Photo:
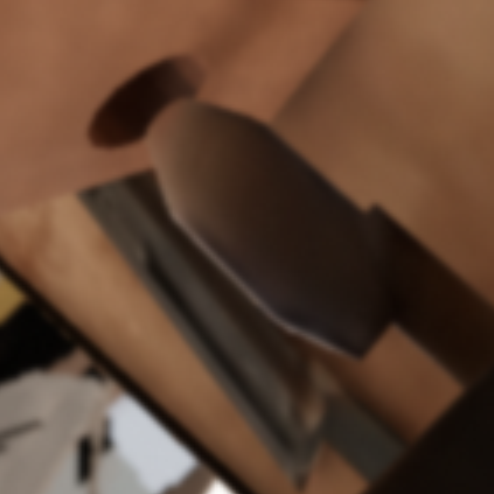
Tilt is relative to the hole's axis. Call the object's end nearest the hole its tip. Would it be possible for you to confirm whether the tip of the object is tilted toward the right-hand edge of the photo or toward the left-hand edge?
It is tilted toward the left-hand edge.
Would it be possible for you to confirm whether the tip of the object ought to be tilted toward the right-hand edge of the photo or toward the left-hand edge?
It ought to be tilted toward the right-hand edge.
